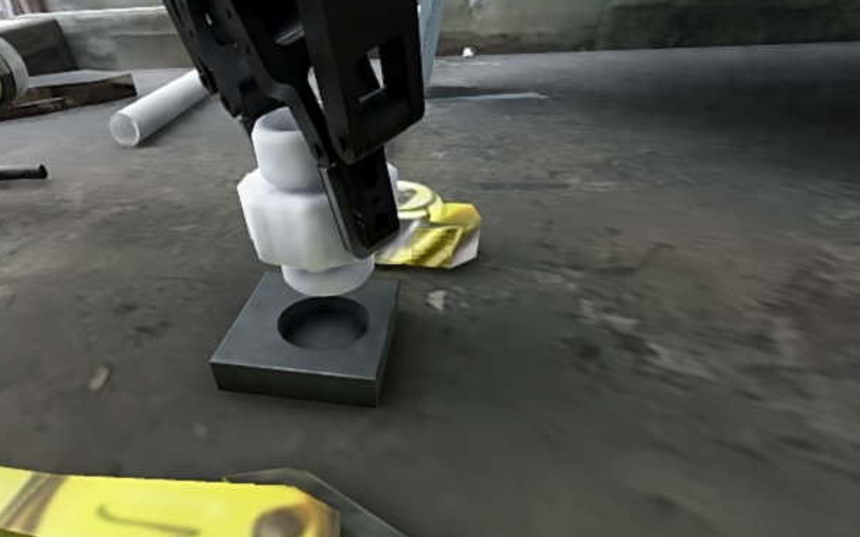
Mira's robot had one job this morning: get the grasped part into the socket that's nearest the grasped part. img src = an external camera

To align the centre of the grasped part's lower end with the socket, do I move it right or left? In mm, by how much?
4.5 mm left
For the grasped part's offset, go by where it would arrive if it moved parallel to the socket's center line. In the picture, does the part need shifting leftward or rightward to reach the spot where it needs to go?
It needs shifting leftward.
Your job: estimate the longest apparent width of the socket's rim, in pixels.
94
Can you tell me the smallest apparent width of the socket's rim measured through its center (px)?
54
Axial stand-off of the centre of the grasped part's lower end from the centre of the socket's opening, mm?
17.0 mm
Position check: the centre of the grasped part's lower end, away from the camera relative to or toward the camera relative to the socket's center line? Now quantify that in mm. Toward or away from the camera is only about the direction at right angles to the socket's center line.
14.3 mm away
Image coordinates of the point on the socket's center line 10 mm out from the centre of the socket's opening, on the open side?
(322, 302)
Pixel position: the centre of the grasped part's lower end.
(329, 272)
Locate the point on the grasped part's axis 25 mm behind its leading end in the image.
(321, 221)
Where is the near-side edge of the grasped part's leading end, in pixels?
(331, 296)
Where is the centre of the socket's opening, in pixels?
(323, 320)
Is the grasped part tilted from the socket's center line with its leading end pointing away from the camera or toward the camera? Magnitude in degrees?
1 degree away
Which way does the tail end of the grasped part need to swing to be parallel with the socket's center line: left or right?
Right
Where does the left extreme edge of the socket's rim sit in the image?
(276, 324)
